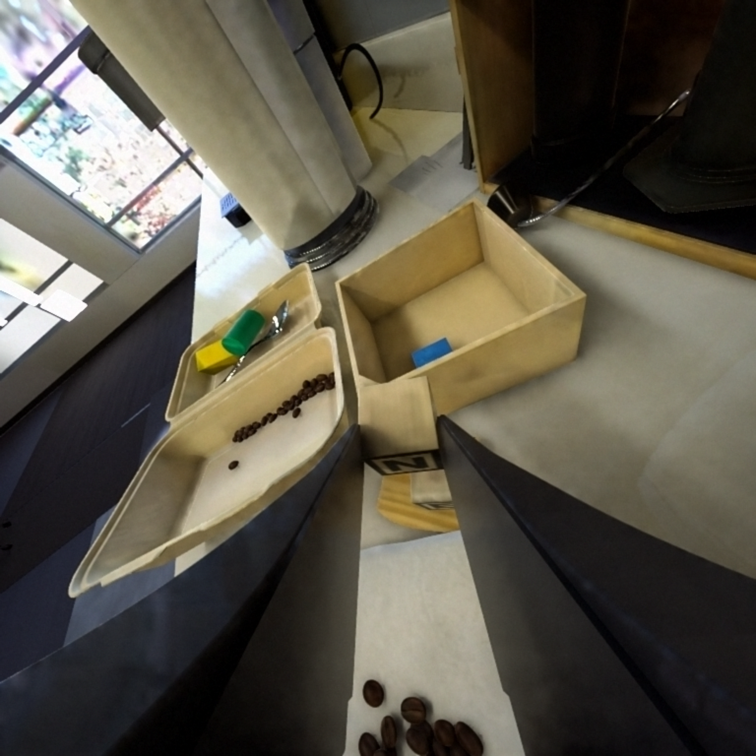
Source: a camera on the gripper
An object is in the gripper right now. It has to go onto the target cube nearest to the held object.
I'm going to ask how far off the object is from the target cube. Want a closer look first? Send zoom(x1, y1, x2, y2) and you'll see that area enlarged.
zoom(310, 360, 500, 550)
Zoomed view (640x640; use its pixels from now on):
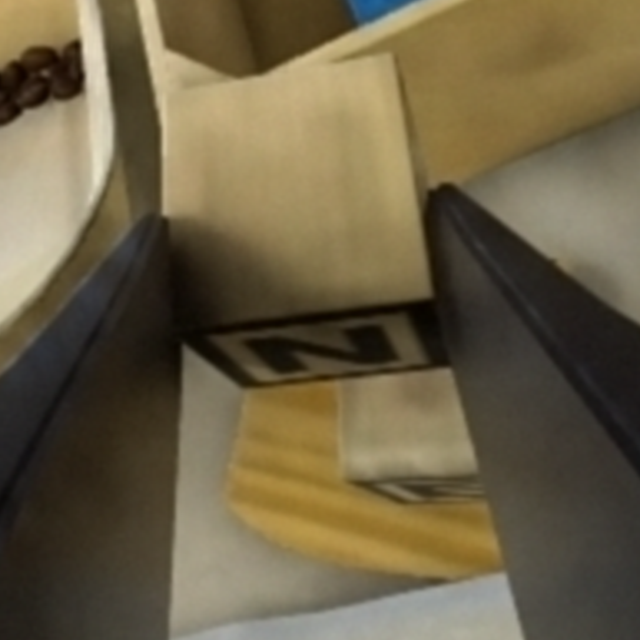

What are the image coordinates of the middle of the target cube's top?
(420, 379)

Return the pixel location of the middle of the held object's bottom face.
(335, 270)

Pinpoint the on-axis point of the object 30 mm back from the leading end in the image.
(288, 185)

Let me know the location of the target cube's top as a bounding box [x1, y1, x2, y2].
[331, 279, 526, 482]

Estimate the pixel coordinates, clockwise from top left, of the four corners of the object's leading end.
(230, 188), (424, 157), (460, 368), (240, 391)

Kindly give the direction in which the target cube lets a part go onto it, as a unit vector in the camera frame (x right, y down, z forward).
[0.45, 0.47, 0.76]

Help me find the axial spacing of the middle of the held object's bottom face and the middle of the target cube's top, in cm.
3.3 cm

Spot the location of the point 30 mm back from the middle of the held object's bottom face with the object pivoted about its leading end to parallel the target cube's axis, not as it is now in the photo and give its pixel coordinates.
(241, 190)

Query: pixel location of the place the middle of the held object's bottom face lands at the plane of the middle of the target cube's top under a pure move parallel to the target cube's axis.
(408, 331)

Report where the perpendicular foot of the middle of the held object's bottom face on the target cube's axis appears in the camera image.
(347, 326)

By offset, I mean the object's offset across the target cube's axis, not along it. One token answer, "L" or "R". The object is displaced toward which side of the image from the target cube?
L

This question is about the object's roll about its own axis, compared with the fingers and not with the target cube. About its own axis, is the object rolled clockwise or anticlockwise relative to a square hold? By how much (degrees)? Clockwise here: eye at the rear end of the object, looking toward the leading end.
clockwise, 0.9°

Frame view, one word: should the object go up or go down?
down

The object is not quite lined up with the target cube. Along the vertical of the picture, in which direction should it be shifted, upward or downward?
Downward

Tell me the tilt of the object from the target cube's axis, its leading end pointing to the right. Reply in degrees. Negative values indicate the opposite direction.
-10.9

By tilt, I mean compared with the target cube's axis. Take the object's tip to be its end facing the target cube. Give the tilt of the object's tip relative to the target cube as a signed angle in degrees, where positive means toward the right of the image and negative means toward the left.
-10.9°

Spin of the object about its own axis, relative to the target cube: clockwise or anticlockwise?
anticlockwise

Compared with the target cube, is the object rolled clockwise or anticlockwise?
anticlockwise
